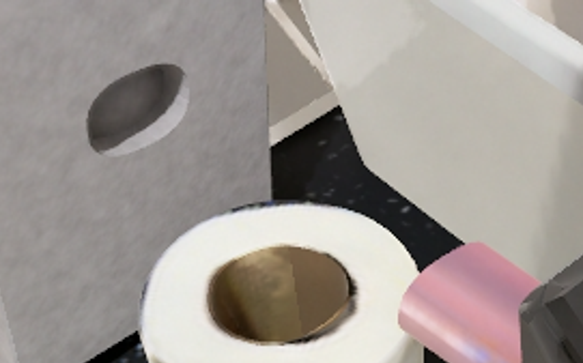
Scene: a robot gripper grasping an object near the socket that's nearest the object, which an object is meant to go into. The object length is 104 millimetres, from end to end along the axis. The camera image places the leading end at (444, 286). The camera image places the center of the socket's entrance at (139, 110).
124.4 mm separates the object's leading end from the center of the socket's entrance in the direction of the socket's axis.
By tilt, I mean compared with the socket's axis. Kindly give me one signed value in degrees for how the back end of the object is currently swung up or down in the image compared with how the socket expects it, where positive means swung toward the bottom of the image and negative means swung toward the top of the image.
+2.8°

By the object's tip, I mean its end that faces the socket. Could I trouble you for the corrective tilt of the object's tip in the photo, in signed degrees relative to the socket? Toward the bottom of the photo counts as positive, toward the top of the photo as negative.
+2.8°

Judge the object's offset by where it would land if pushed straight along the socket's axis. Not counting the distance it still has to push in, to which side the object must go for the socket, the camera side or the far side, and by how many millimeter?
To the far side, 3 mm.

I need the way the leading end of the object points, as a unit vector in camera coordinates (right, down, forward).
[-0.72, -0.53, 0.45]

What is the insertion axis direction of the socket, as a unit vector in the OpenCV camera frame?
[-0.76, -0.50, 0.41]

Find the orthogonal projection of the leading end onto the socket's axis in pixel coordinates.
(440, 301)

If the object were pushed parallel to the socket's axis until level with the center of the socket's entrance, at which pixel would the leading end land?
(140, 95)
